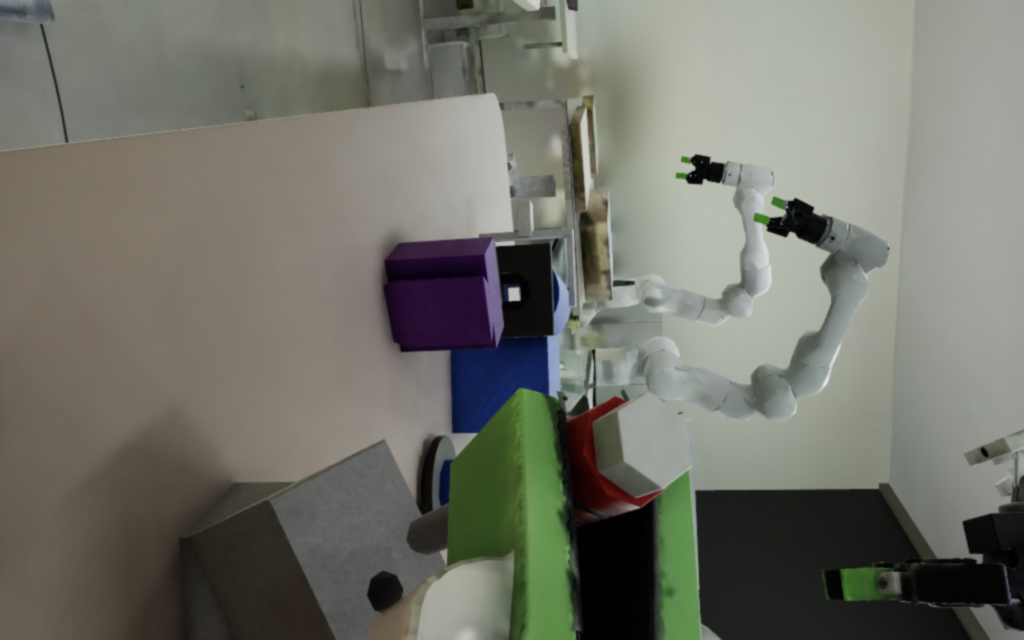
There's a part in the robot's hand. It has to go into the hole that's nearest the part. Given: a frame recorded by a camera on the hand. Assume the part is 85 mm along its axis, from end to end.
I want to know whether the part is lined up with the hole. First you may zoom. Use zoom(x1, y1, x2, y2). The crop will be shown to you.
zoom(320, 440, 520, 640)
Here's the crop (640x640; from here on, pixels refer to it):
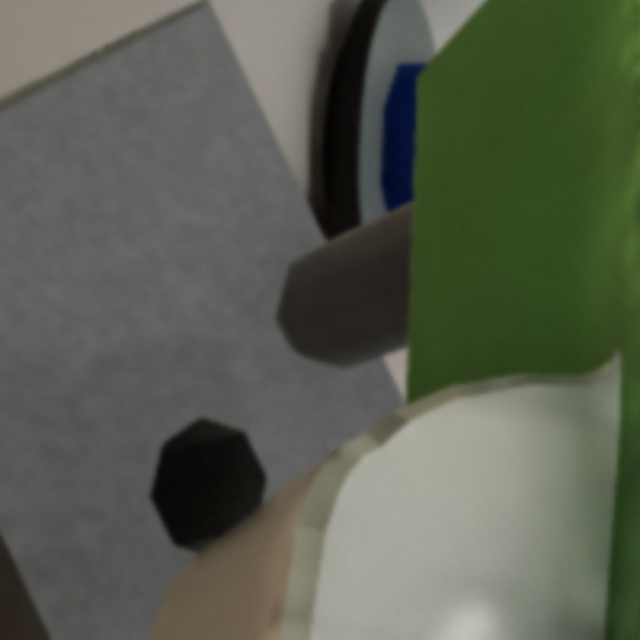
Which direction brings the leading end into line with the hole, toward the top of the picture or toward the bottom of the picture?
down
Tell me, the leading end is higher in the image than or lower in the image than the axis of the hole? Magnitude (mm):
higher, 9.7 mm
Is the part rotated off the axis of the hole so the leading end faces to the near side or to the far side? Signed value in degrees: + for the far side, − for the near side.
11
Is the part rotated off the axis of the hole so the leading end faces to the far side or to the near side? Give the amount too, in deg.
far side, 11°
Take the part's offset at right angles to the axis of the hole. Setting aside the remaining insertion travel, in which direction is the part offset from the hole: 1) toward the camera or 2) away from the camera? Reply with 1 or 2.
1
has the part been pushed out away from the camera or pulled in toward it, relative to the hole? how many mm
pulled in toward the camera, 0.7 mm
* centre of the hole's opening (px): (209, 487)
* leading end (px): (309, 316)
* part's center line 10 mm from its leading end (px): (366, 292)
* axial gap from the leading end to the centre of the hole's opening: 18.1 mm
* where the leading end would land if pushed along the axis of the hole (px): (176, 356)
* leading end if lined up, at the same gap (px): (346, 456)
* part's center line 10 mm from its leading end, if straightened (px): (391, 291)
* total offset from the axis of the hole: 9.8 mm
